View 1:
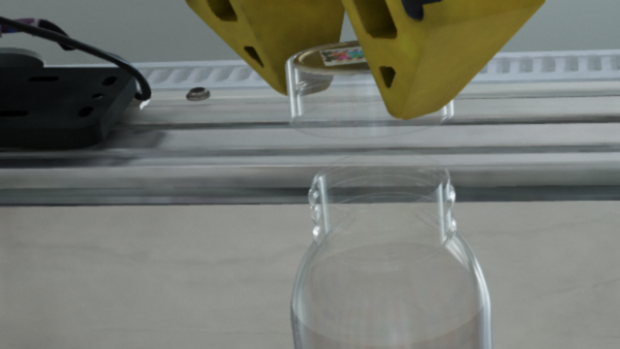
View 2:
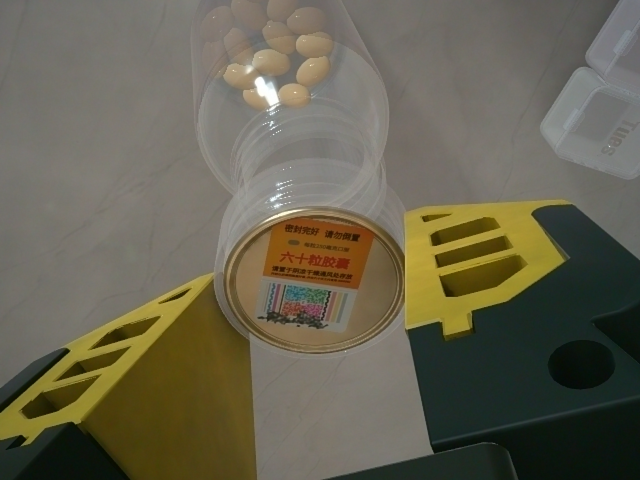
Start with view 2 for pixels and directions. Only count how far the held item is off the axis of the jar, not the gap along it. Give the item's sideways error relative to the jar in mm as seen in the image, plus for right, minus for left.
-2 mm

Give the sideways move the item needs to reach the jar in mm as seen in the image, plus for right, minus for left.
+2 mm

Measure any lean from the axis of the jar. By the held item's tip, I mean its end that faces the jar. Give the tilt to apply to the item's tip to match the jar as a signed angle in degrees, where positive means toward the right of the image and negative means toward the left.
-7.5°

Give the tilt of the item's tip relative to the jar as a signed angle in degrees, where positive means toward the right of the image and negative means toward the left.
+7.5°

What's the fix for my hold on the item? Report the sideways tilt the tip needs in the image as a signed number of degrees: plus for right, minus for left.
-7.5°

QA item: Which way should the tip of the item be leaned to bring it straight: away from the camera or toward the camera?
The tip should be leaned 4.8° toward the camera.

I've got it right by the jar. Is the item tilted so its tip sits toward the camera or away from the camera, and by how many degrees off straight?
Tip away from the camera, 4.8°
